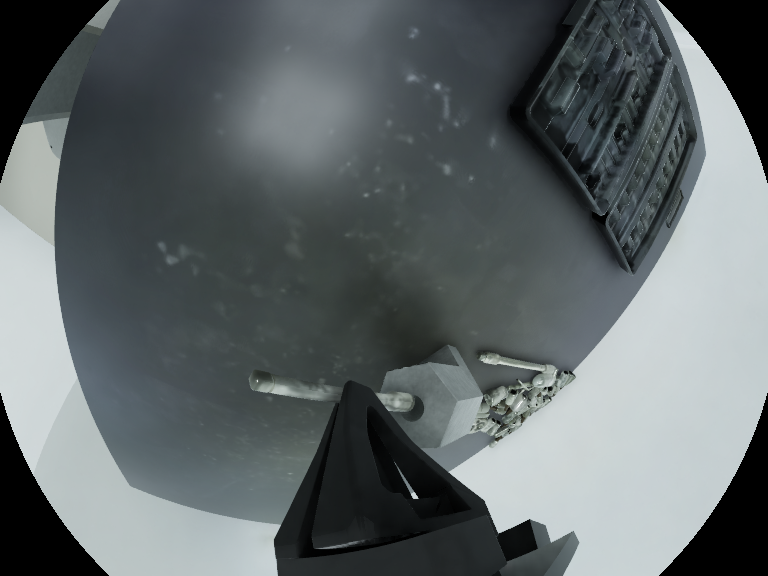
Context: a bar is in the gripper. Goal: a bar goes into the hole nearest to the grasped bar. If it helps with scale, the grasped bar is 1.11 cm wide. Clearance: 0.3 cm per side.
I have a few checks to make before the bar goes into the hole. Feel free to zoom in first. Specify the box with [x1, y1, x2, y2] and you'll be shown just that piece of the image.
[360, 360, 460, 460]
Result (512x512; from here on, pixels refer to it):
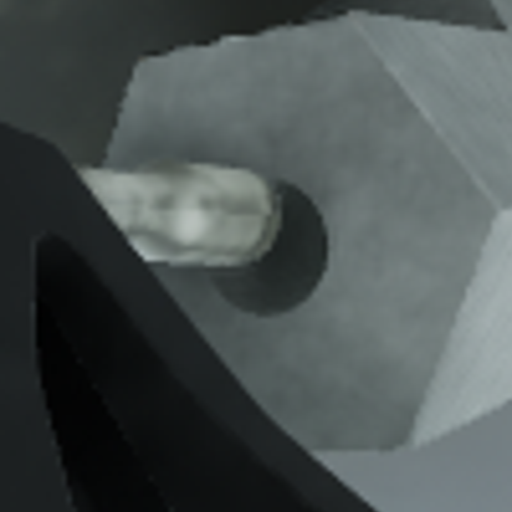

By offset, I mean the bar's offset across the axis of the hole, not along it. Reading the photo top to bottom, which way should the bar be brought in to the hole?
Toward the bottom

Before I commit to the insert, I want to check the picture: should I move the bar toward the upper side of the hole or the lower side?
Move it toward the lower side in the picture.

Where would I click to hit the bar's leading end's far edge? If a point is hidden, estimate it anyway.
(206, 222)

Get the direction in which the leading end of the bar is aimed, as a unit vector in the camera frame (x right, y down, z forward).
[0.63, 0.37, 0.69]

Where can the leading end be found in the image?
(245, 217)

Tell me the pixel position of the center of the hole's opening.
(263, 246)

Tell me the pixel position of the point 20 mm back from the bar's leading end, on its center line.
(138, 208)

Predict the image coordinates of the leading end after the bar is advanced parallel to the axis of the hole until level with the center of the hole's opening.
(267, 215)

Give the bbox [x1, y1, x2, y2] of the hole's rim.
[202, 176, 328, 316]

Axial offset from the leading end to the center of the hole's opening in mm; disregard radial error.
5 mm

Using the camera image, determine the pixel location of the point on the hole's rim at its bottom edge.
(271, 316)

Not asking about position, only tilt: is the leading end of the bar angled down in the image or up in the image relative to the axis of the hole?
down

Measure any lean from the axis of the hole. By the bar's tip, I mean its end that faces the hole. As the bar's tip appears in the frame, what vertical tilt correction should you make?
Tip tilted up

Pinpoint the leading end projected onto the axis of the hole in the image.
(242, 249)

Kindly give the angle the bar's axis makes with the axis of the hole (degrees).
6 degrees
